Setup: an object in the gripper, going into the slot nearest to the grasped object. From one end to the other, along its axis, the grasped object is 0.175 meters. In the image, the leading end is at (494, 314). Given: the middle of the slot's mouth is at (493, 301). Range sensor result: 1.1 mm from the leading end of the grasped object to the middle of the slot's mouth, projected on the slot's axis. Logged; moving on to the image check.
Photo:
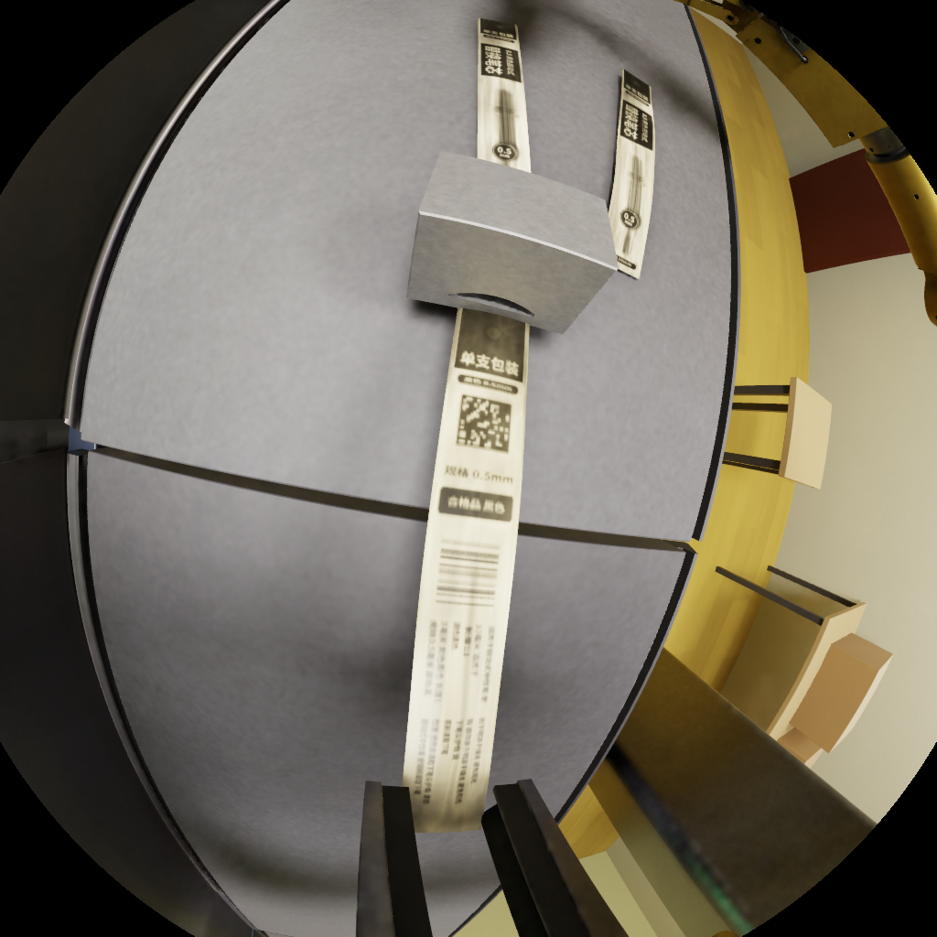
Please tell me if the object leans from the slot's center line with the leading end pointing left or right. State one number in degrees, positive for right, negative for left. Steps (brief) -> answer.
Leading end at (494, 314)
50 mm back along its center line: (482, 447)
If it were straight, that would be at (480, 448)
The difference has a component of 1.7 px right
At about 3.36 px/mm, that's 1.7 / 3.36 = 0.5 mm
Its rear end leans asin(0.5 / 50) = 1° that way, so its leading end points left
Answer: -1
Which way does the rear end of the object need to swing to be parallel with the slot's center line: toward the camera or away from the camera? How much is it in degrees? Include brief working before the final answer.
If it were straight, the object would be seen about 52° from end-on
It's seen about 51° from end-on
Its rear end leans 52 - 51 = 1° toward the camera, so its leading end points away from the camera
Answer: Away, 1°
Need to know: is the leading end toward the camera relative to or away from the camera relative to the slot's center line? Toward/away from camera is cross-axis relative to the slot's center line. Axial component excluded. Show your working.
Leading end at (494, 314), slot at (493, 301)
Gap along the axis ≈ 1.1 mm
Pushed straight in, it lands at (495, 312)
Its miss has a component of 11.0 px away from the camera
Scale that way ≈ 1.77 px/mm
Offset = 11.0 / 1.77 = 6.2 mm
Answer: Away
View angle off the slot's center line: 50°
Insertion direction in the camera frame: [0.11, -0.96, 0.24]
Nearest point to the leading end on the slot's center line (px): (493, 303)
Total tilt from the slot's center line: 2°
